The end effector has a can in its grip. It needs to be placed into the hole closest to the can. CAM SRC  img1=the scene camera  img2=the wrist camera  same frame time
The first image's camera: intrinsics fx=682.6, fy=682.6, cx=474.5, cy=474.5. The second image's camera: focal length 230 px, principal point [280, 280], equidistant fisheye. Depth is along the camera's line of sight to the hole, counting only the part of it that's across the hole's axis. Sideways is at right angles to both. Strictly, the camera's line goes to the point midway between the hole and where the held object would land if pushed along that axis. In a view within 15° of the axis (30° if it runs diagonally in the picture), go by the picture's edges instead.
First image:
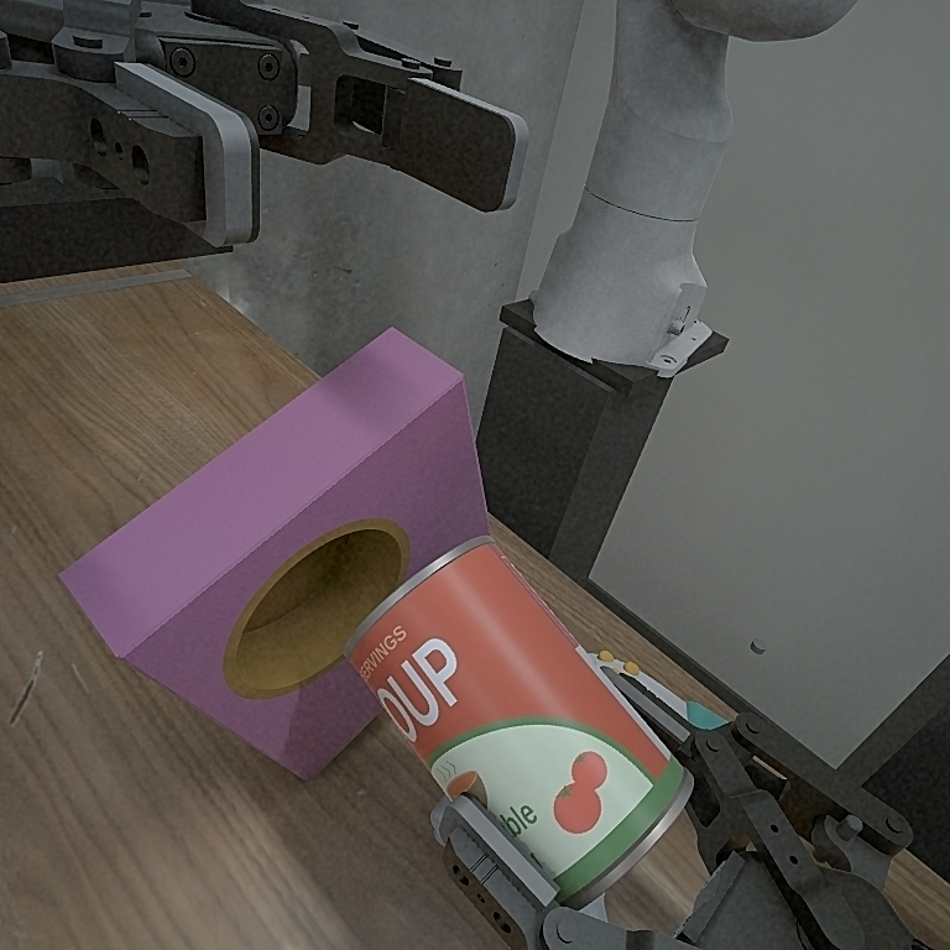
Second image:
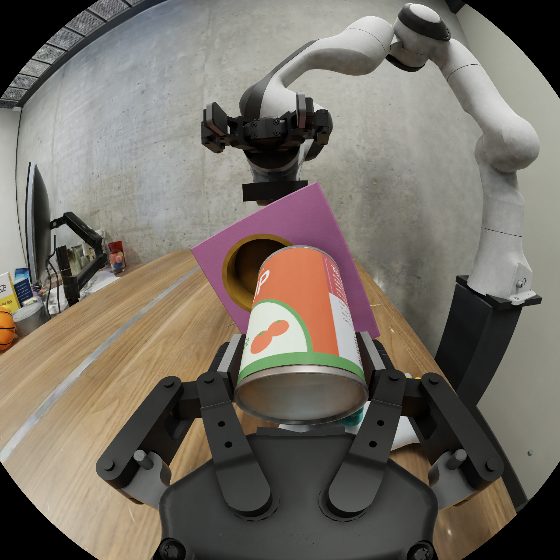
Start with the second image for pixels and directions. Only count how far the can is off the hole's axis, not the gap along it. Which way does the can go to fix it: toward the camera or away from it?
Away from the camera, 6.9 mm.
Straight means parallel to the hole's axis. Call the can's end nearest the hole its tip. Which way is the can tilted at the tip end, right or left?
Left
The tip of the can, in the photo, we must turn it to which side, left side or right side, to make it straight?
right
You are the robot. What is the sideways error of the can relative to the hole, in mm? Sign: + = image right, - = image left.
+29.4 mm
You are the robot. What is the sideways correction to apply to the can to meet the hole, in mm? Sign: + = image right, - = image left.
-29.4 mm
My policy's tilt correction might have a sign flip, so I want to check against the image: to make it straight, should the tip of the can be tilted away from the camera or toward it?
The tip should be tilted away from the camera.
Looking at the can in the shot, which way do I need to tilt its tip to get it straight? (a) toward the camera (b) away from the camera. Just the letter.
b
